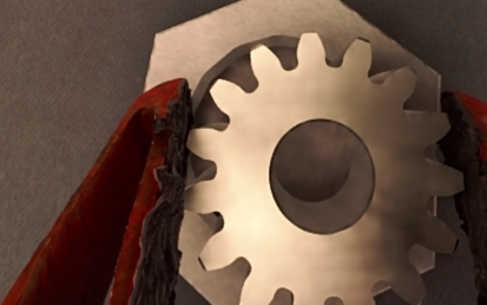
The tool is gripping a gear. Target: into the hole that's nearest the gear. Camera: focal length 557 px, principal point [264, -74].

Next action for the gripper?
Swing the gear's back end 3 deg toward the top of the picture, pivoting on its leading end. Shift the gear 5 mm to the left and 3 mm toward the top of the picture. Then guide it straight in.
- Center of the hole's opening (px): [285, 142]
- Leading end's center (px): [311, 158]
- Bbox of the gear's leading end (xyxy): [201, 45, 421, 284]
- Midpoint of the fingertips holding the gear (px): [315, 118]
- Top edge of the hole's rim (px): [283, 34]
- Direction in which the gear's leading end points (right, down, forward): [0.02, 0.30, 0.95]
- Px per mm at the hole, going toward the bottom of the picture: 5.2
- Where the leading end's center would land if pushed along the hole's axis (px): [309, 157]
